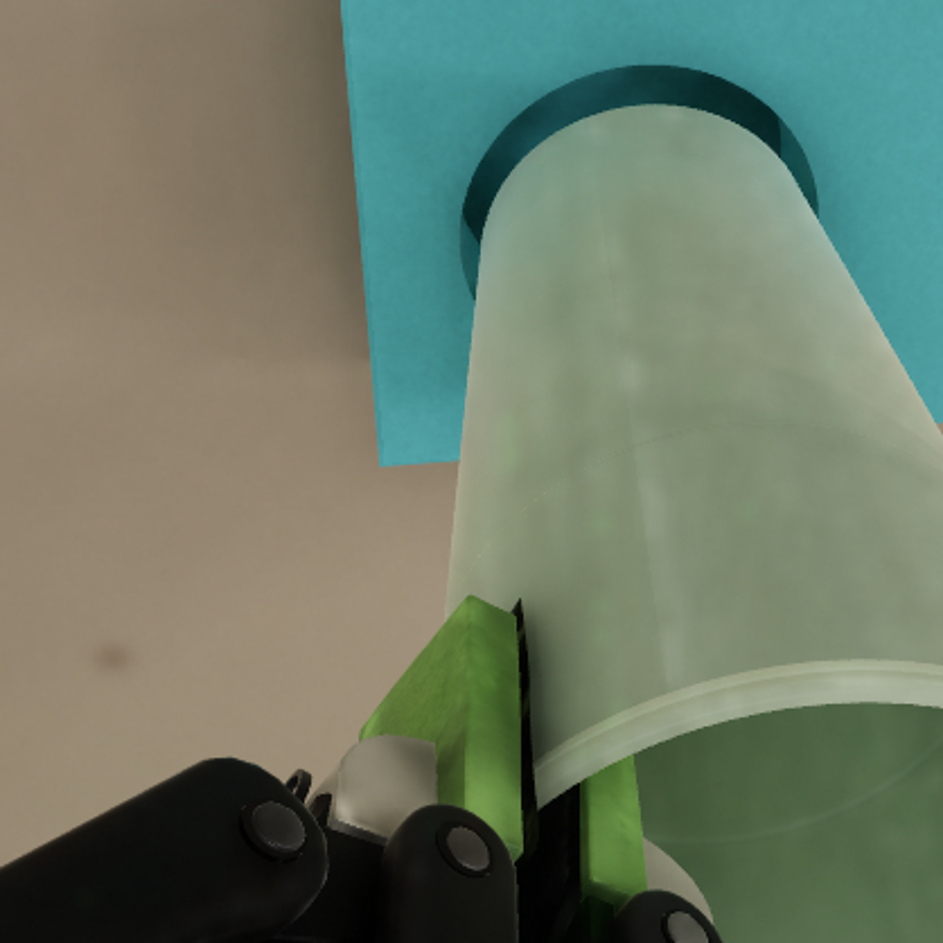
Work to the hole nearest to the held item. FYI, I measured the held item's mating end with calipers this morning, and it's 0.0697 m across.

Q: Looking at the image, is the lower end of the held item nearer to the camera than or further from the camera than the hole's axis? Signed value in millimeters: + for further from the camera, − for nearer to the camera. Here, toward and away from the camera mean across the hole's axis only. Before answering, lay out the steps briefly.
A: Leading end at (645,248), hole at (641,234)
Gap along the axis ≈ 4.6 mm
Pushed straight in, it lands at (642,237)
Its miss has a component of 2.9 px further from the camera
Scale that way ≈ 4.39 px/mm
Offset = 2.9 / 4.39 = 0.7 mm
Answer: +0.7
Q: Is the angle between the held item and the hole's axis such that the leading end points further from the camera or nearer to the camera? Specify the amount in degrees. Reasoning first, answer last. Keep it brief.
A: Leading end at (645,248)
50 mm back along its center line: (677,397)
If it were straight, that would be at (687,383)
The difference has a component of 10.5 px further from the camera
At about 4.87 px/mm, that's 10.5 / 4.87 = 2.2 mm
Its back end leans asin(2.2 / 50) = 3° that way, so its leading end points nearer to the camera
Answer: 3° nearer
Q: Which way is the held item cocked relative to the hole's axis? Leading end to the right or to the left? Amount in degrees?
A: 3° right
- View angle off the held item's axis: 31°
